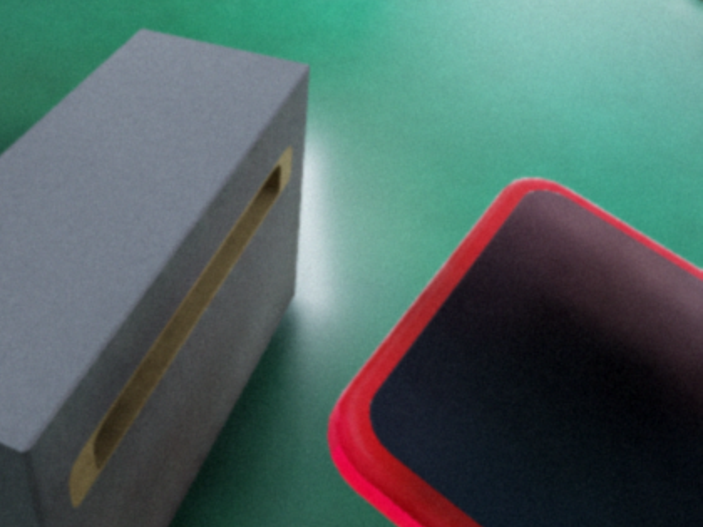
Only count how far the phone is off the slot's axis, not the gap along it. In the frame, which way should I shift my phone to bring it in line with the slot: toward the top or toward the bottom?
bottom
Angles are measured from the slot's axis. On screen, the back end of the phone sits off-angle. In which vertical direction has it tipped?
Down
